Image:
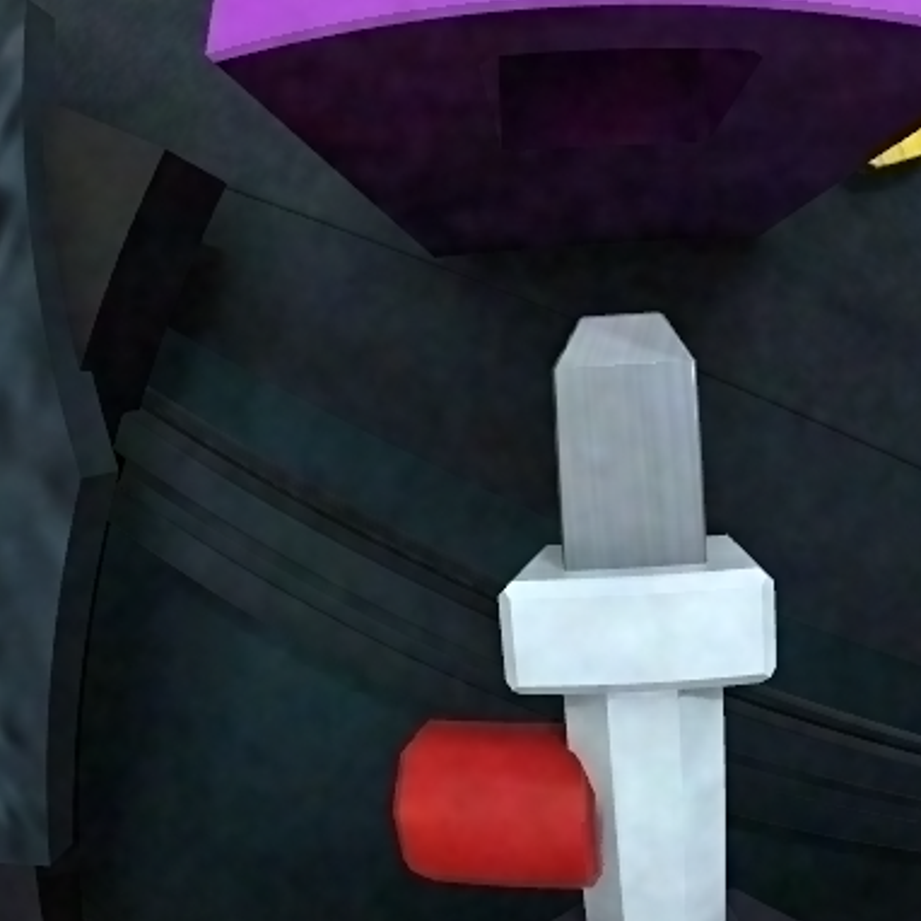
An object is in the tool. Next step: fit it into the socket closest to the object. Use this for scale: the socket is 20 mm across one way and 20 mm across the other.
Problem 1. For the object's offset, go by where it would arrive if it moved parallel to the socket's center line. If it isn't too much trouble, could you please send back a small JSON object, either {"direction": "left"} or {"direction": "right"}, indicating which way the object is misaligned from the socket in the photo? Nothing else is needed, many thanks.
{"direction": "left"}
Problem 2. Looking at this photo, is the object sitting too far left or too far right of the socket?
It's sitting too far left.
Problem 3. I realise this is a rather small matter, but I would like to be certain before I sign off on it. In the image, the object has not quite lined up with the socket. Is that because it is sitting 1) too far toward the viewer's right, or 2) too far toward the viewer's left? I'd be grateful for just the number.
2
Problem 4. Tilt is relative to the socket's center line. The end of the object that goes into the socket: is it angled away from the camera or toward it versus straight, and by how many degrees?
Away from the camera, 7°
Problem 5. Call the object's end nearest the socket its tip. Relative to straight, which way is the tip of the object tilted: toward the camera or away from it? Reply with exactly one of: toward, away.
away
